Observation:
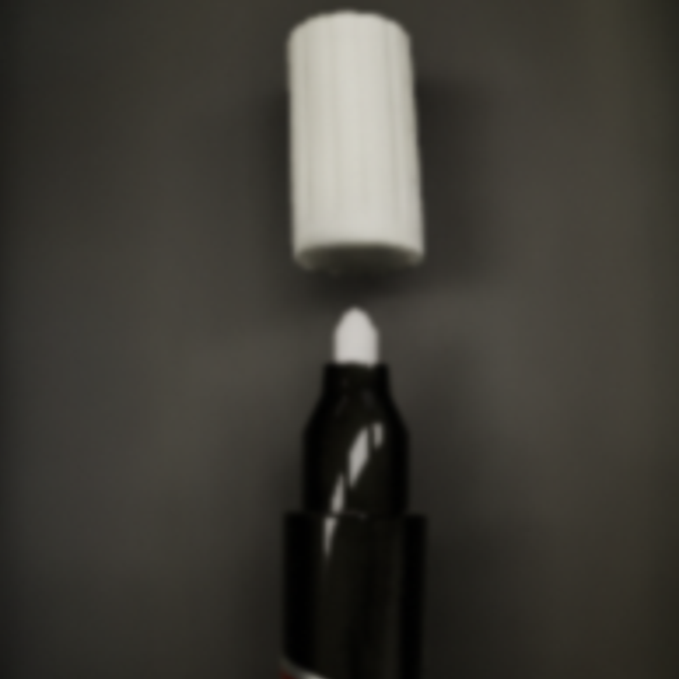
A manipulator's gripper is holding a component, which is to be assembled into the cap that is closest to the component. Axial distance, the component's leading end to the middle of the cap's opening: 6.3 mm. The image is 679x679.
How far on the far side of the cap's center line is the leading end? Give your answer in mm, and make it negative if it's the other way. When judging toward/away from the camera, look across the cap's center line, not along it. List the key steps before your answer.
Leading end at (355, 309), cap at (358, 260)
Gap along the axis ≈ 6.3 mm
Pushed straight in, it lands at (353, 251)
Its miss has a component of 9.1 px nearer to the camera
Scale that way ≈ 2.46 px/mm
Offset = 9.1 / 2.46 = 3.7 mm
Answer: -3.7

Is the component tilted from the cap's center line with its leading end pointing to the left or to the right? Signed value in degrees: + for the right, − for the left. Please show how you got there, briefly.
Leading end at (355, 309)
30 mm back along its center line: (354, 597)
If it were straight, that would be at (359, 598)
The difference has a component of 5.5 px to the left
At about 9.7 px/mm, that's 5.5 / 9.7 = 0.6 mm
Its rear end leans asin(0.6 / 30) = 1° that way, so its leading end points to the right
Answer: 1

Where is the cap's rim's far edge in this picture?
(358, 273)

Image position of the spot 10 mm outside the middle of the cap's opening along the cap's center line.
(361, 349)
